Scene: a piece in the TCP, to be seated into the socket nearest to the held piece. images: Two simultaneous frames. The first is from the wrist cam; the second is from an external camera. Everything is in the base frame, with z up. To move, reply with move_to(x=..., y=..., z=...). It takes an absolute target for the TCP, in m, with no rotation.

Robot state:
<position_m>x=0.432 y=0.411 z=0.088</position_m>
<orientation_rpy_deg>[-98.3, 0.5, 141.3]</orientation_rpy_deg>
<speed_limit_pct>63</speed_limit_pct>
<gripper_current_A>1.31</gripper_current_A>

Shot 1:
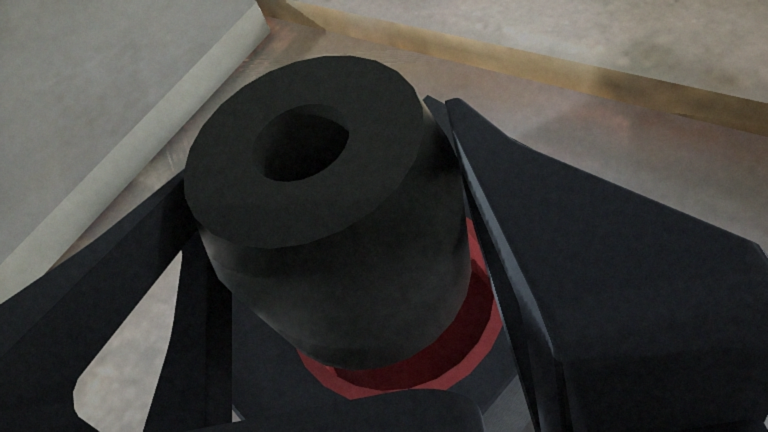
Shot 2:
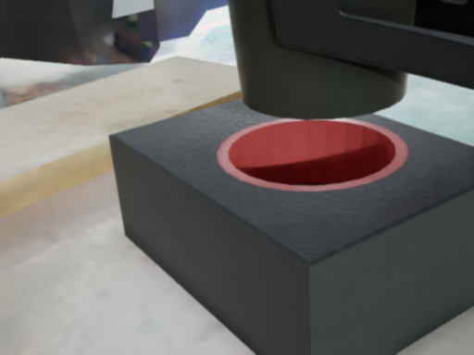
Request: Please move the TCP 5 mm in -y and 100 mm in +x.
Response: move_to(x=0.532, y=0.406, z=0.088)
